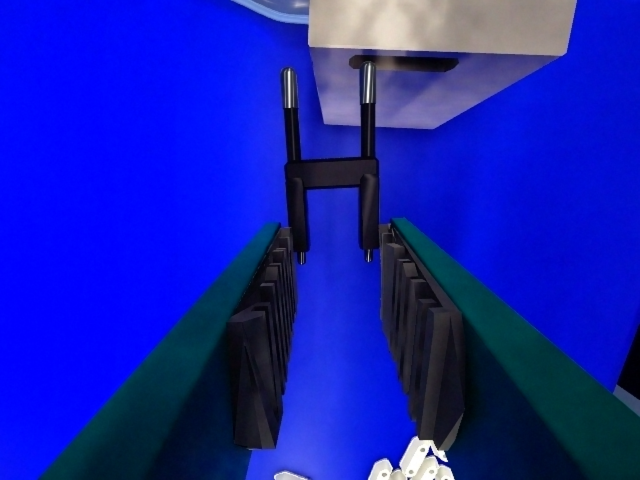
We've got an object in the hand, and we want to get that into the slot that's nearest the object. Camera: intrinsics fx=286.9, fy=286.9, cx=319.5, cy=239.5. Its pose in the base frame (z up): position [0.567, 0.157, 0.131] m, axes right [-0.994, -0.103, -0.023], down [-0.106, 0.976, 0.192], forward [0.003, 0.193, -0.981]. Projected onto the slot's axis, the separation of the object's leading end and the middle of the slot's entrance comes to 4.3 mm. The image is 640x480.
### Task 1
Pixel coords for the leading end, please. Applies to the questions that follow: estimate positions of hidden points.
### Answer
(327, 64)

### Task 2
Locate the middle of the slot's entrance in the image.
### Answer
(402, 63)

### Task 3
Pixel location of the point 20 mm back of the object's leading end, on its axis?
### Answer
(330, 153)

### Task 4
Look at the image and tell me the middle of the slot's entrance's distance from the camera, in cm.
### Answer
9.0 cm

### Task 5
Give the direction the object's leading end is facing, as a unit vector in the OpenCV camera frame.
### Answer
[-0.05, -0.96, -0.27]

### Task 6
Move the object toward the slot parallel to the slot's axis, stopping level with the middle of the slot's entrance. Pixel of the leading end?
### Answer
(328, 44)

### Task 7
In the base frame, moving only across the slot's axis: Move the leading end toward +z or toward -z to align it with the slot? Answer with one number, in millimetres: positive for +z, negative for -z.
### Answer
-9

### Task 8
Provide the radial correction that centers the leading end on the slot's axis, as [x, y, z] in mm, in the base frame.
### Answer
[-19.2, -0.9, -8.8]

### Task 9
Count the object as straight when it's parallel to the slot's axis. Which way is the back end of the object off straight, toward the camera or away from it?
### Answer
Away from the camera, by 5°.

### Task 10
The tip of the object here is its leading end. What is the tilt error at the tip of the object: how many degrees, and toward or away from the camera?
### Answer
5° toward the camera

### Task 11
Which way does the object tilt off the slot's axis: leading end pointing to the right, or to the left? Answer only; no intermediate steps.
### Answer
left

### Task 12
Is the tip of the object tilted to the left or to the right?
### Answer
The tip is tilted to the left.

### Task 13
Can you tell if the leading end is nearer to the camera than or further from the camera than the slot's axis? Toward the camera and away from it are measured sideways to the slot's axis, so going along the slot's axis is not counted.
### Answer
nearer

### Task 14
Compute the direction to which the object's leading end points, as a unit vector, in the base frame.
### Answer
[0.15, -0.98, 0.09]

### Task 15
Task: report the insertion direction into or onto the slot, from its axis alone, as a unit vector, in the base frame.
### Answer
[0.05, -1.00, 0.00]
